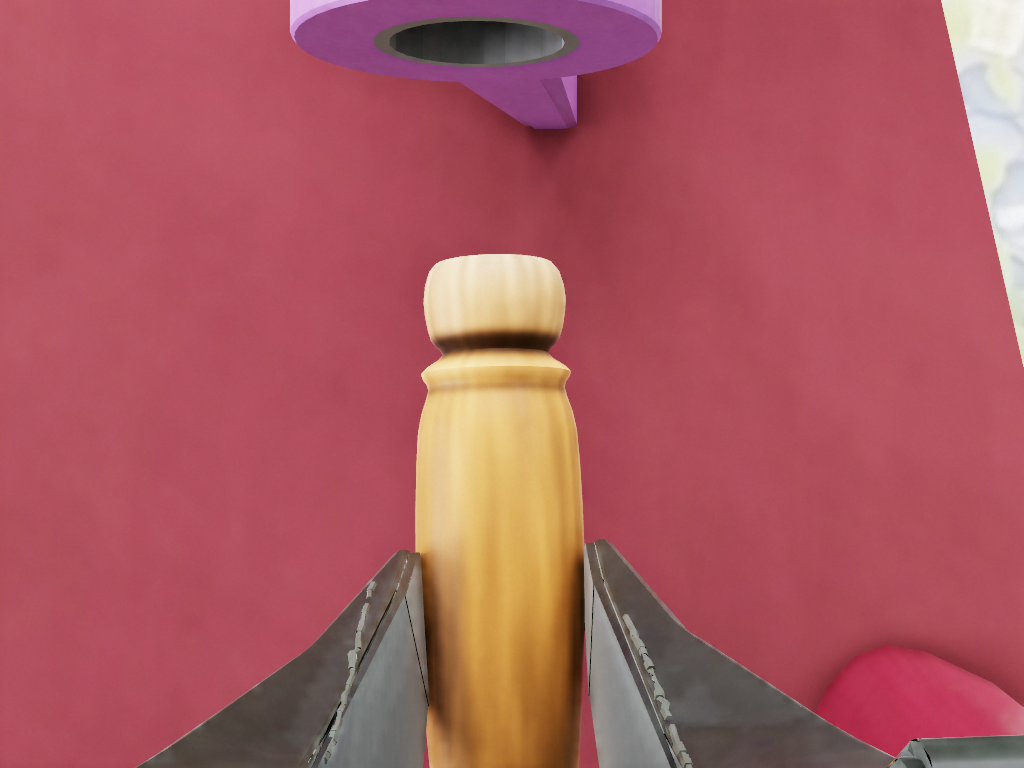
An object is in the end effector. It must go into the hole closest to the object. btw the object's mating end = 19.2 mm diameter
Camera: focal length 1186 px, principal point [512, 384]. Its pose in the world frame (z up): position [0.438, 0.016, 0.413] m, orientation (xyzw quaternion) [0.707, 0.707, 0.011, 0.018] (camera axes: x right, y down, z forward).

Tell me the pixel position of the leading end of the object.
[493, 262]
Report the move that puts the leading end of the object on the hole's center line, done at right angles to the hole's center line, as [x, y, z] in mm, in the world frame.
[0.0, -2.5, -8.1]
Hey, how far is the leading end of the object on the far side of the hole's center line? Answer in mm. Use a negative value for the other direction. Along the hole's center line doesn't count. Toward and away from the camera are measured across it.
-8.2
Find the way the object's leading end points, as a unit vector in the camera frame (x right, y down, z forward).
[-0.02, -1.00, 0.09]
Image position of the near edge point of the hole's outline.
[476, 20]
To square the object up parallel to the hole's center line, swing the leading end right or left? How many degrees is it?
right, 1 deg
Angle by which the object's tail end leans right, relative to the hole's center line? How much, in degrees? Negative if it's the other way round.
1
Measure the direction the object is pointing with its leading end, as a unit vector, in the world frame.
[-0.99, -0.02, -0.13]
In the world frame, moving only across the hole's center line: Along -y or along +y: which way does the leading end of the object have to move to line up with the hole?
-y
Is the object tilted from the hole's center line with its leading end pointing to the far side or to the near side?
far side
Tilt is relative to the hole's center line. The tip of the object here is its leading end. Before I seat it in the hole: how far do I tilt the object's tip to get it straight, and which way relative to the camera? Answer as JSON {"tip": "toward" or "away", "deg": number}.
{"tip": "toward", "deg": 7}
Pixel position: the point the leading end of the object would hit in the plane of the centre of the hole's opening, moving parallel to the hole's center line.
[493, 28]
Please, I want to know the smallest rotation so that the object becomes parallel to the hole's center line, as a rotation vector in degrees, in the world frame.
[0, 7, -1]
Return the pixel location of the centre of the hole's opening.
[476, 44]
